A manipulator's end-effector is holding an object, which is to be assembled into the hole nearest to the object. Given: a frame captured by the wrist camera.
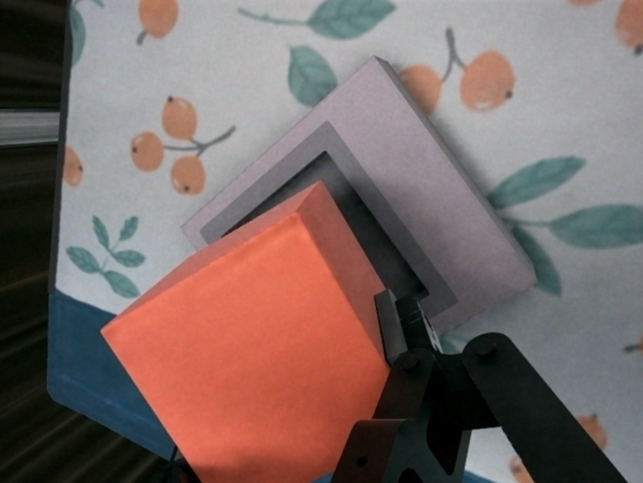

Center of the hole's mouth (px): (316, 266)
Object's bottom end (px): (295, 296)
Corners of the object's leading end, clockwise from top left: (181, 261), (321, 179), (411, 331), (273, 398)
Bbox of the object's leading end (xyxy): [181, 179, 411, 398]
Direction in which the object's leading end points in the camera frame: [0.09, -0.26, 0.96]
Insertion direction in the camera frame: [0.33, -0.25, 0.91]
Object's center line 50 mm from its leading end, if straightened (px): (235, 353)
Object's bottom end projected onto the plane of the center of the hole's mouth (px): (313, 279)
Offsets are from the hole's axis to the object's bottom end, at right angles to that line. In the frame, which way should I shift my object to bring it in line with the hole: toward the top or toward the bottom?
top
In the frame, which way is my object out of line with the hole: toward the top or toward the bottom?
bottom
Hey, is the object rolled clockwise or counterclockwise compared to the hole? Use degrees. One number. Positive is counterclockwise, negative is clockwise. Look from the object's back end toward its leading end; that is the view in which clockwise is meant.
-8
